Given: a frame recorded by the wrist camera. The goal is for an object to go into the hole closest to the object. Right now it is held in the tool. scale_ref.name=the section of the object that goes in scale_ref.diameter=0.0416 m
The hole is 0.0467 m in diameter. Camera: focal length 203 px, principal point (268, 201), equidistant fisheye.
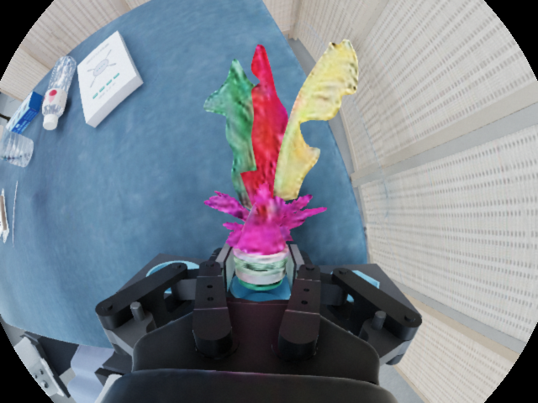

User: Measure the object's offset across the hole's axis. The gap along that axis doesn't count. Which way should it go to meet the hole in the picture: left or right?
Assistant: Right
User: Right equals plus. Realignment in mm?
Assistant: 2.1 mm
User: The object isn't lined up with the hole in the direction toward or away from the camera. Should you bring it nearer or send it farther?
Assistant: Nearer
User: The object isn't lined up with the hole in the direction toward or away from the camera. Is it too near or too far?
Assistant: Too far
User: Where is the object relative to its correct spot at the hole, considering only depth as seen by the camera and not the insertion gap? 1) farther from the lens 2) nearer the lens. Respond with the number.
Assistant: 1
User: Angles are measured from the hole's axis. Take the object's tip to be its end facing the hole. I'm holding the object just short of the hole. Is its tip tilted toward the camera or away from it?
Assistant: Toward the camera.
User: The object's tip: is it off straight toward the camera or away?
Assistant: Toward, by 4°.
